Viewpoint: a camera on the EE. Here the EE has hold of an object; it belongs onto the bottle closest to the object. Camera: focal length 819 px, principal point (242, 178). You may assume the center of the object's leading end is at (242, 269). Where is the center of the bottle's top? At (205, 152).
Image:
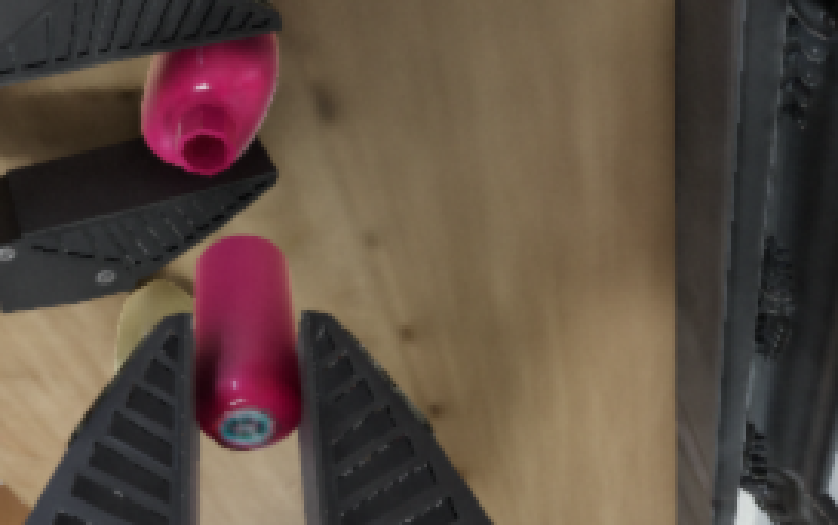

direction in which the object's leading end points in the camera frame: [-0.03, -0.58, 0.81]

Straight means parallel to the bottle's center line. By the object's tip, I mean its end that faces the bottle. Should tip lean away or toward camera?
toward

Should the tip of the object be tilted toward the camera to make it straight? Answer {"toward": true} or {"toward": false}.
{"toward": true}
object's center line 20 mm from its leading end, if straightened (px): (243, 356)
